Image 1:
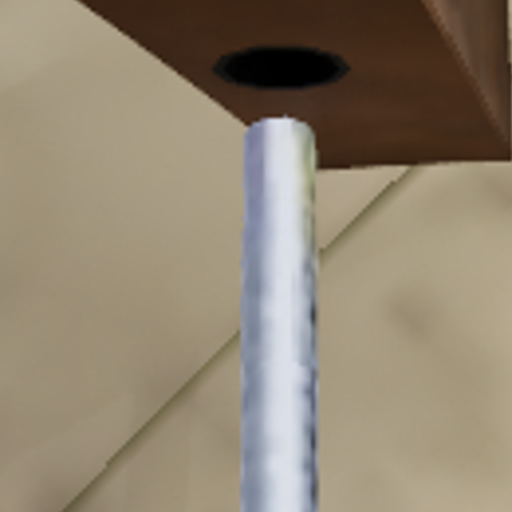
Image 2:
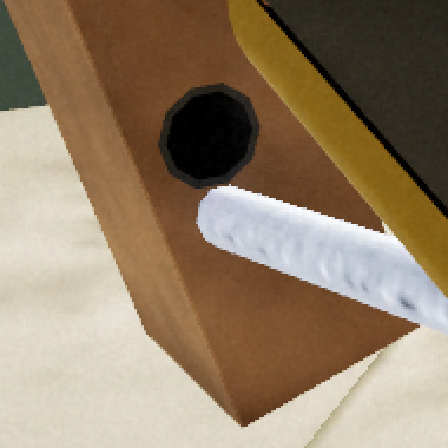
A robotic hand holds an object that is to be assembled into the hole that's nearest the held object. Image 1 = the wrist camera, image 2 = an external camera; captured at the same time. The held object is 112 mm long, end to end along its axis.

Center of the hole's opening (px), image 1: (281, 68)
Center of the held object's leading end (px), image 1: (279, 131)
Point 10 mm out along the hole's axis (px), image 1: (281, 182)
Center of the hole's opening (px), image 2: (209, 135)
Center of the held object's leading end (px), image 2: (223, 216)
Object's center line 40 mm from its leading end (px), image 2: (399, 277)
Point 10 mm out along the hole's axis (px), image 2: (249, 164)
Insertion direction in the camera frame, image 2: [-0.40, -0.25, 0.88]
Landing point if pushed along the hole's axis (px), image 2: (211, 206)
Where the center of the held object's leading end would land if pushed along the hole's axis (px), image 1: (279, 97)
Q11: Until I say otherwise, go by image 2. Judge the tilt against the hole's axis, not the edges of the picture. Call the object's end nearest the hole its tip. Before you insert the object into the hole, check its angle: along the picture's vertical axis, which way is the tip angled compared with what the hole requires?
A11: Down
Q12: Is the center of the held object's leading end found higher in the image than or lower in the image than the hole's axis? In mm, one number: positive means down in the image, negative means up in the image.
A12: 7.6
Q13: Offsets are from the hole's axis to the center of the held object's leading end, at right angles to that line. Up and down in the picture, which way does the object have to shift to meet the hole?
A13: Up
